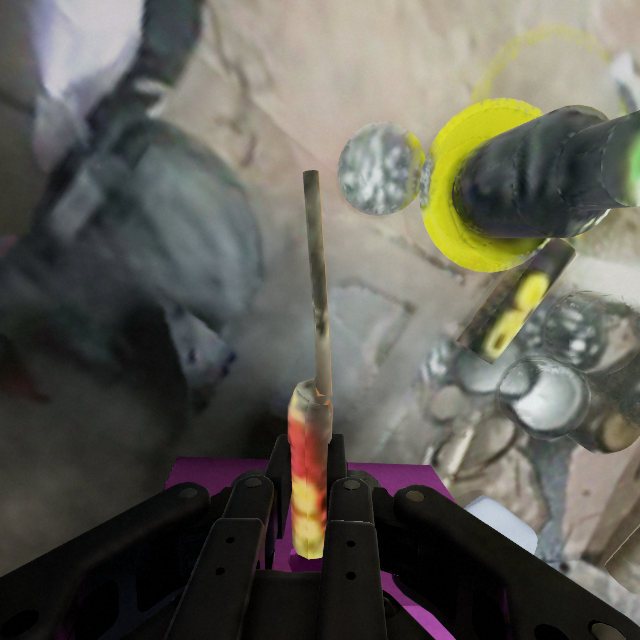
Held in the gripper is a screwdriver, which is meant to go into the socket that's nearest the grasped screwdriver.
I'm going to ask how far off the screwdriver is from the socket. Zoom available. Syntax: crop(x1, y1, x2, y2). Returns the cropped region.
crop(170, 370, 440, 640)
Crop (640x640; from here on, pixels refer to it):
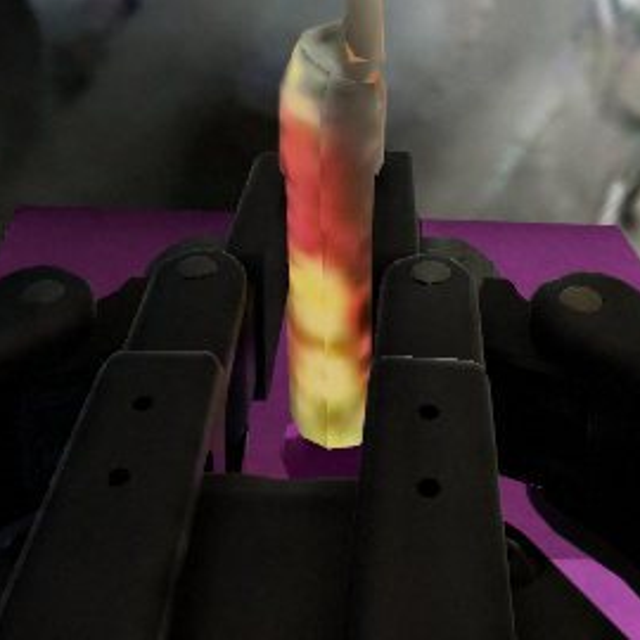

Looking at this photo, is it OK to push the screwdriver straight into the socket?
Not yet. Tilt the screwdriver's back end 7.9° to the right and 2.4° away from the viewer, pivoting on its leading end. Shift the screwdriver 1 mm to the left and 4 mm away from the viewer. Then push it straight in.

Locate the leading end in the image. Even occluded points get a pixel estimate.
(338, 408)

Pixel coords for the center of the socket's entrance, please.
(329, 452)

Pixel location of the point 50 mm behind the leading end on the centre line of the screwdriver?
(330, 167)

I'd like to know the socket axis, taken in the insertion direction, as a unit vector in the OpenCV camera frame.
[-0.12, 0.97, 0.20]

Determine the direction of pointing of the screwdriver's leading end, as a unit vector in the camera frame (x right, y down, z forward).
[0.02, 0.97, 0.23]

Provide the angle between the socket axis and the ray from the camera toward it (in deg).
45.4°

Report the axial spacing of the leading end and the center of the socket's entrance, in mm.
14 mm

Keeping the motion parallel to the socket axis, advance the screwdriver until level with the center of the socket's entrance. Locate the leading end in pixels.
(330, 470)
